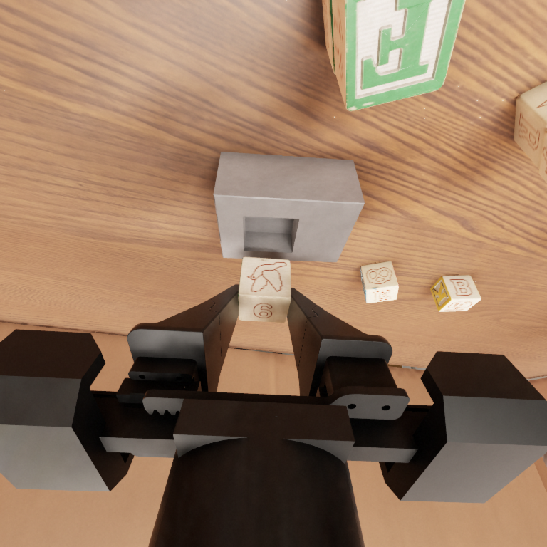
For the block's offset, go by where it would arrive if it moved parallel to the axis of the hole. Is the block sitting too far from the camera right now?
Yes
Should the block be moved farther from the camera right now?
No
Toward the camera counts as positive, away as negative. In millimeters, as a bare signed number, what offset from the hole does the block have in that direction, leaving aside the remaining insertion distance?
-17.5
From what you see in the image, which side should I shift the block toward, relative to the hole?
The right
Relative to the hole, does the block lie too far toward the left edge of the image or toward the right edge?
It lies too far toward the left edge.
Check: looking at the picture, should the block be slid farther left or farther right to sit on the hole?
Farther right
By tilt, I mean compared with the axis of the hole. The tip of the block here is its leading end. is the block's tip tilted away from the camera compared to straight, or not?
yes
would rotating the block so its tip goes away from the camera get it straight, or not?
no
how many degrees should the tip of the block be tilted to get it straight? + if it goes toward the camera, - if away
+5°
